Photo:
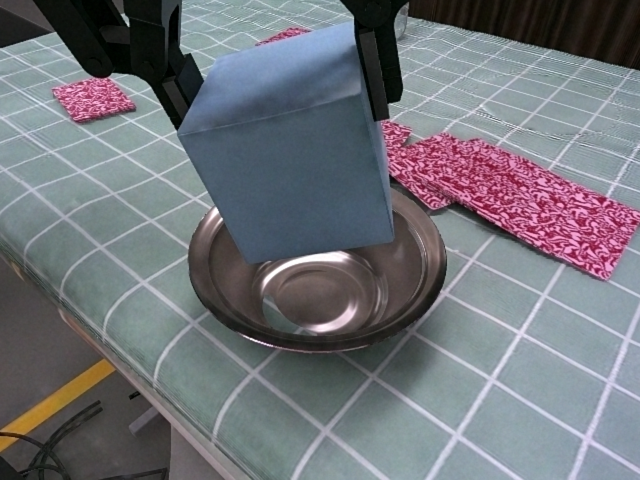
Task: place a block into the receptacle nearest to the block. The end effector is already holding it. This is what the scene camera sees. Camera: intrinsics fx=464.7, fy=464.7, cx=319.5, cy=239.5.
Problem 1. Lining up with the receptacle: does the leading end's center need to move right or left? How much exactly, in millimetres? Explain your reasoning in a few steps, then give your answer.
Leading end at (321, 203), receptacle at (317, 243)
Gap along the axis ≈ 26.1 mm
Pushed straight in, it lands at (320, 242)
Its miss has a component of 3.5 px right
Scale that way ≈ 1.9 px/mm
Offset = 3.5 / 1.9 = 1.8 mm
Answer: left, 1.8 mm

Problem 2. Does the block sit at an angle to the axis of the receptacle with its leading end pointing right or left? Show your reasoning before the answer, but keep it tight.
Leading end at (321, 203)
50 mm back along its center line: (290, 113)
If it were straight, that would be at (322, 108)
The difference has a component of 32.6 px left
At about 2.39 px/mm, that's 32.6 / 2.39 = 13.6 mm
Its top leans asin(13.6 / 50) = 16° that way, so its leading end points right
Answer: right

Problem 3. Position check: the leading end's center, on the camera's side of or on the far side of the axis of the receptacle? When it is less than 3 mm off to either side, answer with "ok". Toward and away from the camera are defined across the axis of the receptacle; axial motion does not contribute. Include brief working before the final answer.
Leading end at (321, 203), receptacle at (317, 243)
Gap along the axis ≈ 26.1 mm
Pushed straight in, it lands at (320, 242)
Its miss has a component of 0.8 px away from the camera
Scale that way ≈ 1.28 px/mm
Offset = 0.8 / 1.28 = 0.6 mm
Answer: ok

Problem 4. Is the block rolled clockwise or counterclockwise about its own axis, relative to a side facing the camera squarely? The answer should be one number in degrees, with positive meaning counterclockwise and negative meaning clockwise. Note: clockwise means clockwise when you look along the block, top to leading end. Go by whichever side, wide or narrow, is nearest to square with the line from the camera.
-15

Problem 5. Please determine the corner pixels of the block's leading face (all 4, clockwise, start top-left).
(265, 174), (386, 150), (395, 242), (244, 266)

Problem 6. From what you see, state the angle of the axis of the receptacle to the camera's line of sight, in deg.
47°

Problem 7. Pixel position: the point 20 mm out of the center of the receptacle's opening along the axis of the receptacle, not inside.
(317, 214)

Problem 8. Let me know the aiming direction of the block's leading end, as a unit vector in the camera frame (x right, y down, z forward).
[0.26, 0.71, 0.65]

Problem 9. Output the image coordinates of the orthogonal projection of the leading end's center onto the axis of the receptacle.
(317, 204)

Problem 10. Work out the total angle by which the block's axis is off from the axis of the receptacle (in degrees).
16°
